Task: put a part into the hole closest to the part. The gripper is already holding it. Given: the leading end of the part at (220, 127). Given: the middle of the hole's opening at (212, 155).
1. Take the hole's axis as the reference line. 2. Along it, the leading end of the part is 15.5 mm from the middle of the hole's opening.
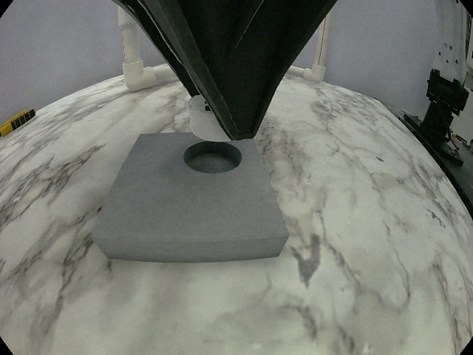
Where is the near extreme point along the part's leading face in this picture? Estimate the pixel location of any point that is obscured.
(220, 142)
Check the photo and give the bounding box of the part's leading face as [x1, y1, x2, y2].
[191, 115, 249, 142]
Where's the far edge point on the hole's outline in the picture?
(213, 140)
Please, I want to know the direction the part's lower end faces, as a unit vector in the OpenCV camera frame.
[-0.03, 0.74, 0.67]
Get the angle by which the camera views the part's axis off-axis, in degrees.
62.7°
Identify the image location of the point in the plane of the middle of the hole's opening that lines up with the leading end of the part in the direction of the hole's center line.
(219, 153)
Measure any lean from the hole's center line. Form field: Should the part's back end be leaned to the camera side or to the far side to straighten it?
The back end should be leaned 2.2° to the far side.
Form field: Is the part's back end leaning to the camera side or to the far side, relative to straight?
The back end leans 2.2° to the camera side.
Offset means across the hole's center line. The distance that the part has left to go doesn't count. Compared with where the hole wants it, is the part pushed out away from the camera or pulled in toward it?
Pushed out
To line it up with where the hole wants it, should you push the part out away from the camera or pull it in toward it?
Pull in
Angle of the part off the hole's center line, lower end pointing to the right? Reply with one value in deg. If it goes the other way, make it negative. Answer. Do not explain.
3.2
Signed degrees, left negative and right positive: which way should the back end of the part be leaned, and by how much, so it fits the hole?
+3.2°
